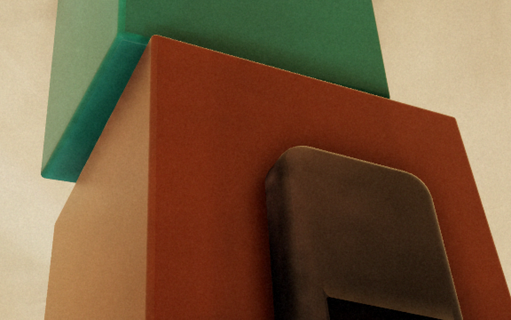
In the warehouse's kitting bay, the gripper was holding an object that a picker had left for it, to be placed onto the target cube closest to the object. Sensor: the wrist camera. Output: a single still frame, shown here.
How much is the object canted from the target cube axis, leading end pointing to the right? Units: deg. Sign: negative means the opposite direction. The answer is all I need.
-1
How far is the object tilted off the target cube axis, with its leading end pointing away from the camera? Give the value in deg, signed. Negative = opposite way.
7
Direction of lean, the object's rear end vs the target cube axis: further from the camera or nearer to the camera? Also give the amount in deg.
7 degrees nearer
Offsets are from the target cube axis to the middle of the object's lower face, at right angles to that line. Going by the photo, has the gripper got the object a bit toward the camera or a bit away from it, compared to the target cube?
A bit away from the camera, 2 mm.
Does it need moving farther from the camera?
No.
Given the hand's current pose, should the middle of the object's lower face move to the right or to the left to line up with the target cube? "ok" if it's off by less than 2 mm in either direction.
left
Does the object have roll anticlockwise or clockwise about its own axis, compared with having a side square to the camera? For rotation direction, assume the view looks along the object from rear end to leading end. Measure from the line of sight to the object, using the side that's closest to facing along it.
clockwise
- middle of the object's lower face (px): (245, 171)
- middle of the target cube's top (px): (207, 141)
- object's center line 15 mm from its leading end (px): (251, 252)
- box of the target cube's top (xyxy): [38, 33, 394, 213]
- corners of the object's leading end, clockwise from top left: (151, 31), (456, 115), (305, 263), (54, 222)
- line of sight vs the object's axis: 55 degrees
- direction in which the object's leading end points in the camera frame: [-0.09, -0.77, 0.64]
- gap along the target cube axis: 5 mm
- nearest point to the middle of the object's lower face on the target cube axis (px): (207, 168)
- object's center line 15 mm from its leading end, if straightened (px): (249, 258)
